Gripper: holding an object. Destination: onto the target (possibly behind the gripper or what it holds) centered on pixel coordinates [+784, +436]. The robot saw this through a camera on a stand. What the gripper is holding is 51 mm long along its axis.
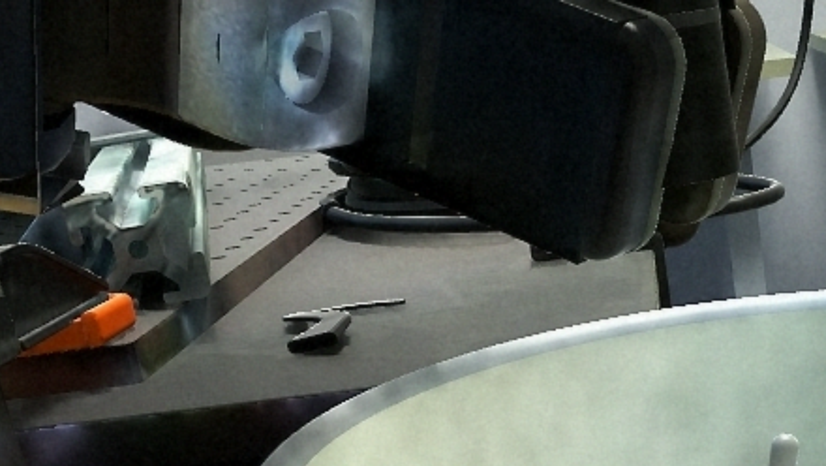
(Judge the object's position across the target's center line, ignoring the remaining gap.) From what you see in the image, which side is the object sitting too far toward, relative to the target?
The left
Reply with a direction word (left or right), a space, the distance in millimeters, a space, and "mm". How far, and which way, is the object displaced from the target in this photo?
left 7 mm
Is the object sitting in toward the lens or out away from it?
out
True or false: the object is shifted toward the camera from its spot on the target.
False
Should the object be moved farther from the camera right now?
No
